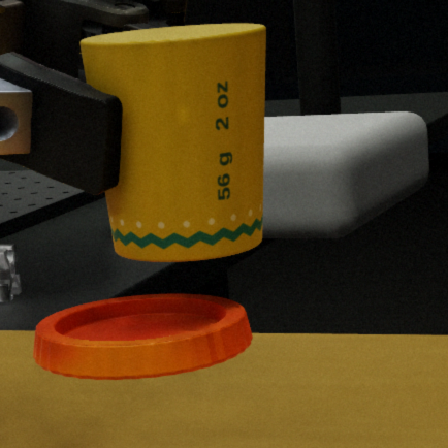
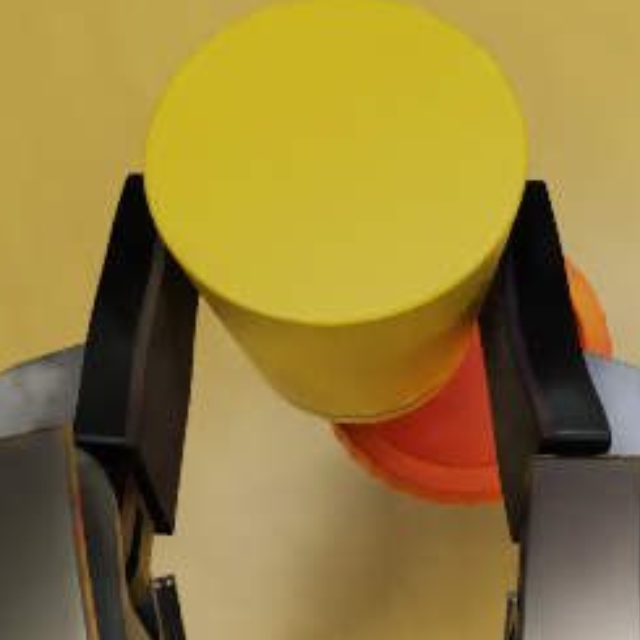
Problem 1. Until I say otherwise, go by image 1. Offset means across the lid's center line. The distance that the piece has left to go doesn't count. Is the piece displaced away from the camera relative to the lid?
Yes
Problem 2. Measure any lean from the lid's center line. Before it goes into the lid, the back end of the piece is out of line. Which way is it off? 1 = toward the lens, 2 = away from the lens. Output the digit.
1
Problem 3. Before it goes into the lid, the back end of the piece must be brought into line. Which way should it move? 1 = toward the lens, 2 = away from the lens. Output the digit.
2
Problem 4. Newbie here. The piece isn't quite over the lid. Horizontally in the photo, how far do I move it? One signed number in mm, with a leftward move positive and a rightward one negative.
+12.5 mm
